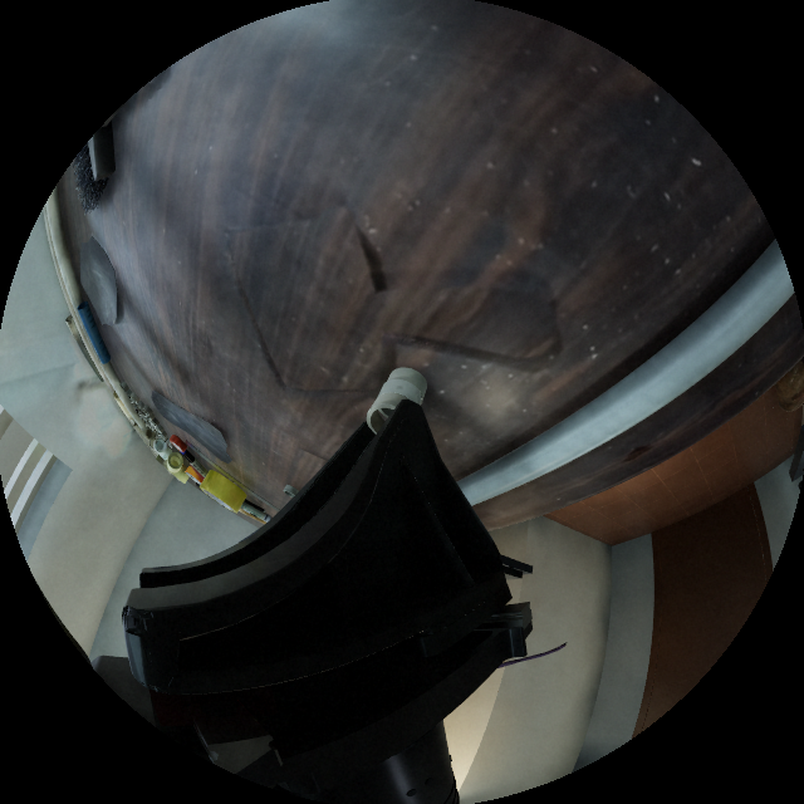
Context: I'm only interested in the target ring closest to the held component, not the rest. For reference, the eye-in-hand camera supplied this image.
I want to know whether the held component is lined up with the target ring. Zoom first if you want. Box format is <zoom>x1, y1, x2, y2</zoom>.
<zoom>360, 340, 490, 470</zoom>
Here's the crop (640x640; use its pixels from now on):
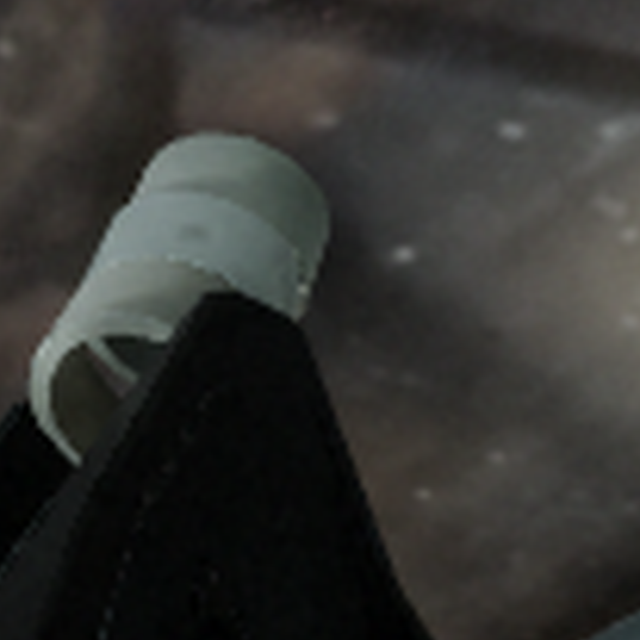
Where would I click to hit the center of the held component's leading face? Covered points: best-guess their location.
[171, 350]
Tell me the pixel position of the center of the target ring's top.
[175, 334]
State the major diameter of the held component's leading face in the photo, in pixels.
220
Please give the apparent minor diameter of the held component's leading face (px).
172
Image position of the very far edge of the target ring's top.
[150, 394]
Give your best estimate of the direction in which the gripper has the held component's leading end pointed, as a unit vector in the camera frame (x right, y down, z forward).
[0.27, -0.52, 0.81]
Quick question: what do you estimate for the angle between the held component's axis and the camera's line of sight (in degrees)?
38
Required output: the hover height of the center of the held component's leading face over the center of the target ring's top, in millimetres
3.8
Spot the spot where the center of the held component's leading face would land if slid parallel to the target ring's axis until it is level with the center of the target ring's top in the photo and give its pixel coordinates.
[182, 322]
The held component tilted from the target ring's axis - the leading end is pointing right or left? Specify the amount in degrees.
4 degrees right
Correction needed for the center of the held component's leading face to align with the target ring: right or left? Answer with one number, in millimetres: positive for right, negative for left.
-0.2
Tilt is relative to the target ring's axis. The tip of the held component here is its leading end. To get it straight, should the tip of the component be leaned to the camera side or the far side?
Lean it 13° to the camera side.
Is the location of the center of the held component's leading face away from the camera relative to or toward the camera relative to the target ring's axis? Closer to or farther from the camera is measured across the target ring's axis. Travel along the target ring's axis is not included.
toward
